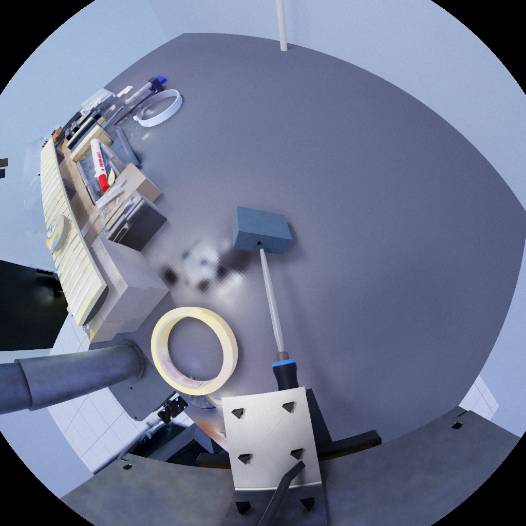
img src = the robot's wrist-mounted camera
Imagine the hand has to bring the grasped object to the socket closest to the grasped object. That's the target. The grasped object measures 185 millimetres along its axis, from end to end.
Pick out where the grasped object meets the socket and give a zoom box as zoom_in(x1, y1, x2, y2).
zoom_in(220, 210, 320, 310)
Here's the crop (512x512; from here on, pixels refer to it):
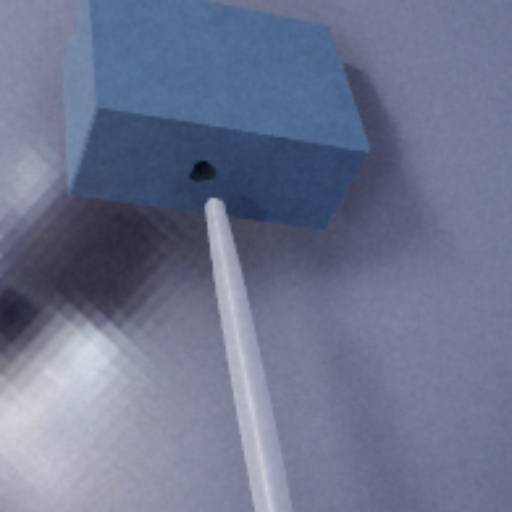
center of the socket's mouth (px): (205, 172)
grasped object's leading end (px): (213, 203)
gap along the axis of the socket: 9 mm
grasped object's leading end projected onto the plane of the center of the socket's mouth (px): (207, 169)
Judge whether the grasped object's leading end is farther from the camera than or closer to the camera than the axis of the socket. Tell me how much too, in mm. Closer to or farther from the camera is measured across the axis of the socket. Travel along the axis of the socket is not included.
1 mm closer
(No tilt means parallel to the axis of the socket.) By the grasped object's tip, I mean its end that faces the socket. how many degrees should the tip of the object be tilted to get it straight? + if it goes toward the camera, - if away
-11°
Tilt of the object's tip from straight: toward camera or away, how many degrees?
Toward, 11°
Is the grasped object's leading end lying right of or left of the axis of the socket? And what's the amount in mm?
0 mm
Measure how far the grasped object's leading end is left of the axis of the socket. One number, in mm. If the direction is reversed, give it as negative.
0
